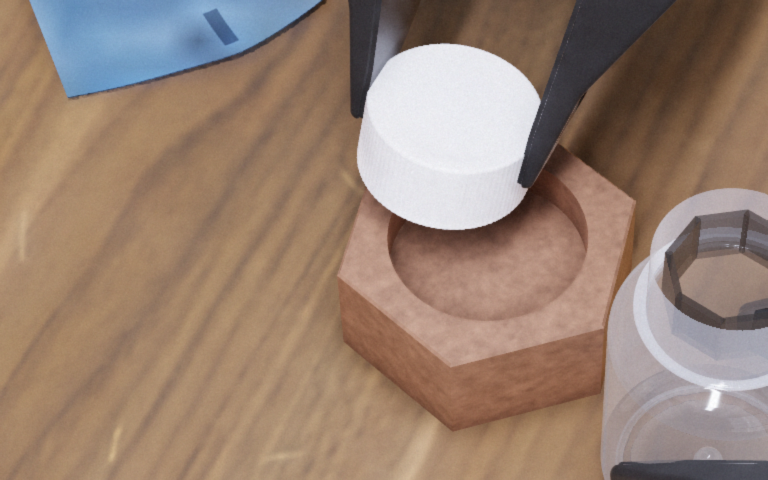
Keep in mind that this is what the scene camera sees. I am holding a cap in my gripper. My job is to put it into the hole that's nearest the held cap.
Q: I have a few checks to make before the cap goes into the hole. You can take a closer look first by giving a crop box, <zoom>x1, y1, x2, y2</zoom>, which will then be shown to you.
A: <zoom>200, 0, 660, 460</zoom>
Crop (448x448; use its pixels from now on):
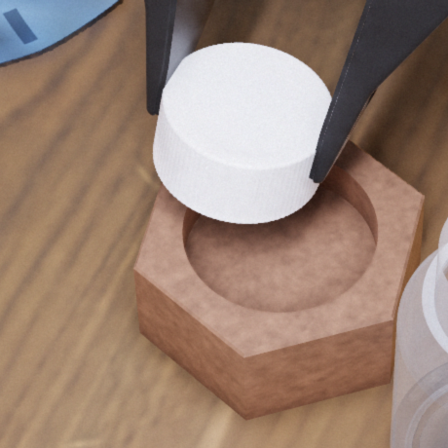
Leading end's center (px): (237, 159)
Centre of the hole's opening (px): (280, 230)
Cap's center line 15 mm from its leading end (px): (247, 112)
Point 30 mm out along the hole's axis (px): (279, 148)
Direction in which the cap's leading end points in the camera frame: [-0.12, 0.65, 0.75]
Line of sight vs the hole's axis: 34°
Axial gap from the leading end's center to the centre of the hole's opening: 12.2 mm
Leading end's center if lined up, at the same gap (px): (279, 198)
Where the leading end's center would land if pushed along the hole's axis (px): (238, 192)

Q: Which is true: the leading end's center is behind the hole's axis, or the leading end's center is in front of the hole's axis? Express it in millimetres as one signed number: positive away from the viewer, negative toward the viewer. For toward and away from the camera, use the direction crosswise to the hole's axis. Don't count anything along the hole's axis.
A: 10.4

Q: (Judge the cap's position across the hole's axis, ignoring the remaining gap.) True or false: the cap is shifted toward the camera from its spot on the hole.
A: False

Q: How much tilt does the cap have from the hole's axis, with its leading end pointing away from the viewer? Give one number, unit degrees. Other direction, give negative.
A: -7

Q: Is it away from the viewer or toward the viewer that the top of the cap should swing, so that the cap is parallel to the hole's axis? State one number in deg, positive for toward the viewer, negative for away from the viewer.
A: 7

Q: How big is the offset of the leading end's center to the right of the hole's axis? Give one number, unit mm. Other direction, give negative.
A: -8.9

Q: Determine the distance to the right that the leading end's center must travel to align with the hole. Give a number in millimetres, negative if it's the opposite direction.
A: 8.9

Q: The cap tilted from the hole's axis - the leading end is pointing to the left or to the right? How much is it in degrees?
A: Left, 9°

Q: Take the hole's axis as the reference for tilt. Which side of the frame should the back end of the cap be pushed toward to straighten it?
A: Left
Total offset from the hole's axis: 13.7 mm
